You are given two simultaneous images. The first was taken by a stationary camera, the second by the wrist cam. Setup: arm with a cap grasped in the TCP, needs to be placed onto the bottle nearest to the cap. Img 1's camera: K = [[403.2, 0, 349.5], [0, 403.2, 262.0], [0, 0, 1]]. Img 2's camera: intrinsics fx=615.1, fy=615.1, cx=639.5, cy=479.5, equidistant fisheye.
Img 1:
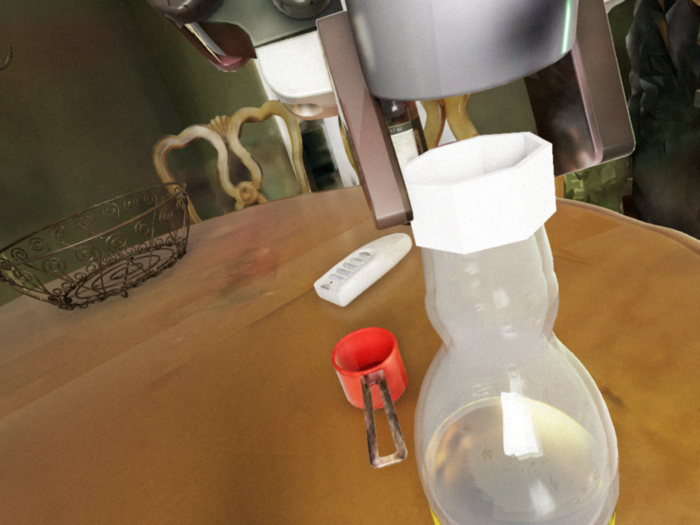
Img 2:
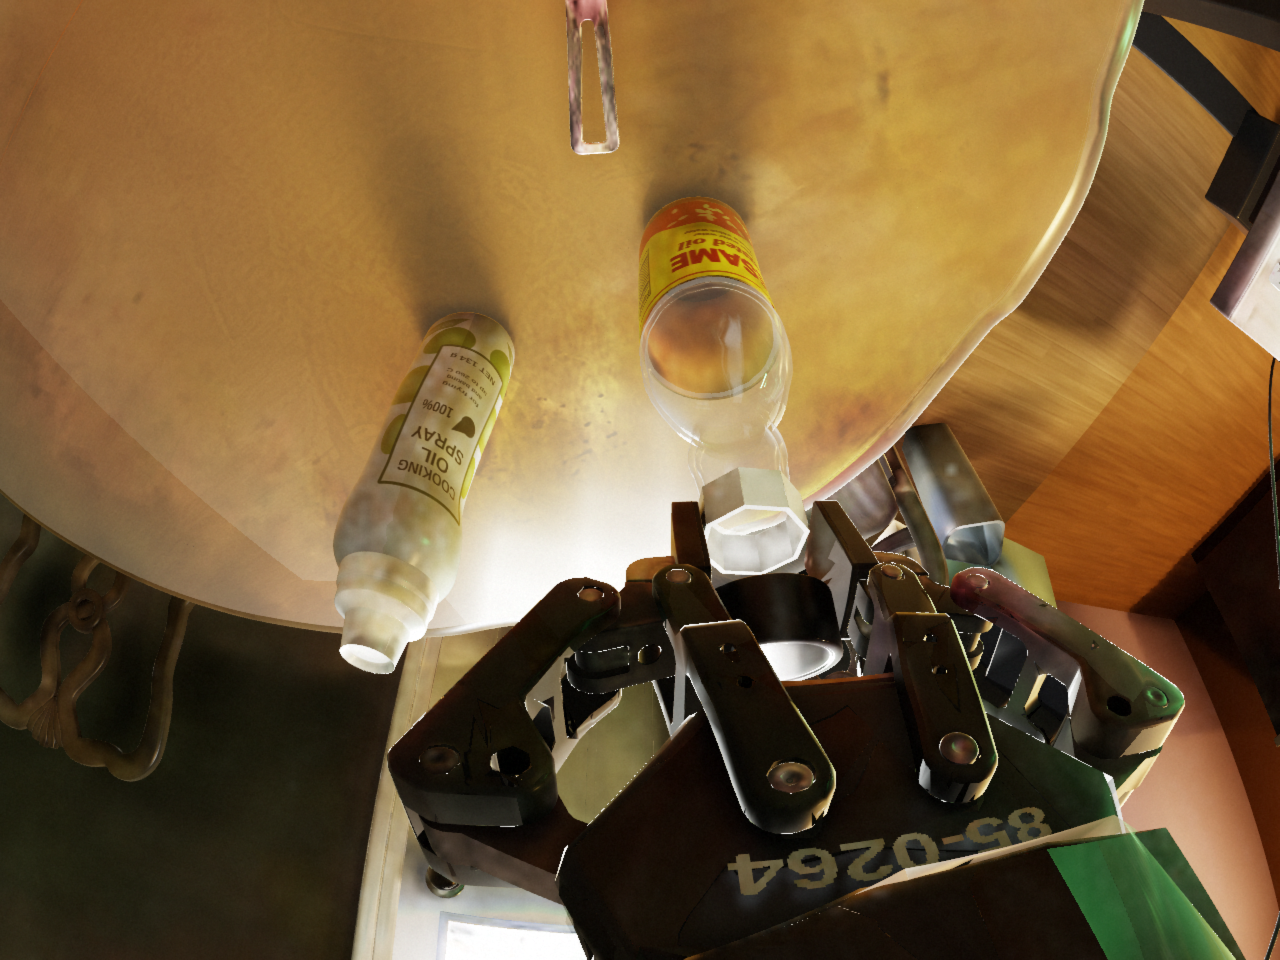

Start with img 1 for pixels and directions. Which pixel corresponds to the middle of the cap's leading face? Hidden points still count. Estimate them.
(462, 64)
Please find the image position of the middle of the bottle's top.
(467, 157)
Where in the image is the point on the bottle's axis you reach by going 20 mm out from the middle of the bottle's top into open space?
(450, 50)
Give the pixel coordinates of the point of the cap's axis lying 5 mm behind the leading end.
(459, 32)
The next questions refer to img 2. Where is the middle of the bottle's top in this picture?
(754, 542)
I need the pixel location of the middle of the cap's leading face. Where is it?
(763, 603)
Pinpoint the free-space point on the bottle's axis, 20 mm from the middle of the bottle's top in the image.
(764, 604)
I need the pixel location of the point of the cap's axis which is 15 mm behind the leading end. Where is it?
(770, 659)
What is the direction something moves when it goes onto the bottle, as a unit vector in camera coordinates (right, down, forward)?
[0.00, -0.70, 0.72]
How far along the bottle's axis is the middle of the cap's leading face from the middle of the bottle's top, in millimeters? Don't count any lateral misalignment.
17 mm
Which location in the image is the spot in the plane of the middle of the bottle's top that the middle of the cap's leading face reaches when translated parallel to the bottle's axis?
(755, 550)
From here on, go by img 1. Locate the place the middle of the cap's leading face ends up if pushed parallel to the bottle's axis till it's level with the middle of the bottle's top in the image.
(476, 159)
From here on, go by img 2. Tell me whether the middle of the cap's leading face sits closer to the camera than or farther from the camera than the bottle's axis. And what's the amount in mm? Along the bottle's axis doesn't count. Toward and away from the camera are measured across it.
Farther, 4 mm
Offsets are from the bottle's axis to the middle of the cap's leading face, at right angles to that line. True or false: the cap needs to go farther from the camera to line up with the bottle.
False
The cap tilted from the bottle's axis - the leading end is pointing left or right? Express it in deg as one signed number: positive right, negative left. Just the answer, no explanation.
+1
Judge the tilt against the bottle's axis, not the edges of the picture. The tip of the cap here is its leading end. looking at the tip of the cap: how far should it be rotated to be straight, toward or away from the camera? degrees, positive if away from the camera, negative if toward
+9°
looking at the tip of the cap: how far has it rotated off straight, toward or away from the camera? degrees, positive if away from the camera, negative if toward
-9°
